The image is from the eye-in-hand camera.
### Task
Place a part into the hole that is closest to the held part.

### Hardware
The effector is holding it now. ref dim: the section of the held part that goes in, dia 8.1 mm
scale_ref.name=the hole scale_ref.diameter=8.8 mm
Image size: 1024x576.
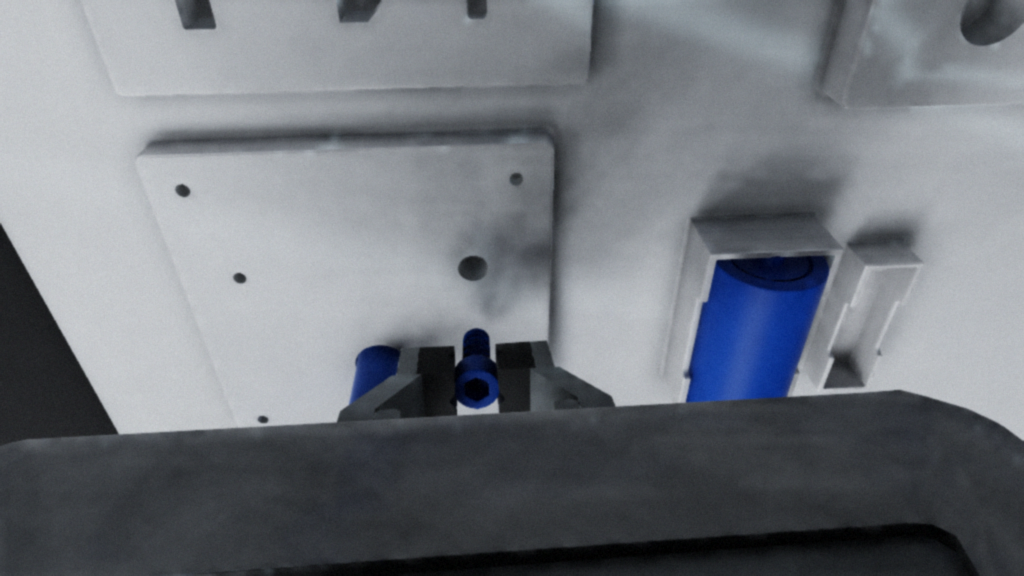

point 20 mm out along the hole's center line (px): (473, 309)
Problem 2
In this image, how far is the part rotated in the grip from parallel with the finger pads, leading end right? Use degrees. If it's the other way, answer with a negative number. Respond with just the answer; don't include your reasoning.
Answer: 1
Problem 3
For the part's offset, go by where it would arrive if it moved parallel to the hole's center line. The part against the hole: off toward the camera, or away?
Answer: away
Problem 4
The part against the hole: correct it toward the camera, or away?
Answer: toward the camera
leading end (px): (476, 339)
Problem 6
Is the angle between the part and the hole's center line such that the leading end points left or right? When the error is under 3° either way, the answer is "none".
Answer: none
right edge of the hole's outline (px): (488, 268)
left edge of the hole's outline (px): (458, 268)
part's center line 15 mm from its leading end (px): (476, 364)
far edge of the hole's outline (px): (473, 280)
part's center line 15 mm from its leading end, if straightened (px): (476, 373)
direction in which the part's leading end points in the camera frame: [-0.06, -0.41, 0.91]
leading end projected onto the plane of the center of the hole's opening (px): (475, 319)
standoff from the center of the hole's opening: 9.4 mm
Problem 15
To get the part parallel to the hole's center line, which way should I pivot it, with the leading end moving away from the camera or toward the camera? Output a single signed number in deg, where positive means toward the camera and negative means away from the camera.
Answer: 12
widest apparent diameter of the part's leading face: 26 px
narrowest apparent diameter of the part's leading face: 23 px
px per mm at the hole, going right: 3.3
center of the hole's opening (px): (473, 268)
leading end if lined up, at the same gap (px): (473, 287)
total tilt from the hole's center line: 12°
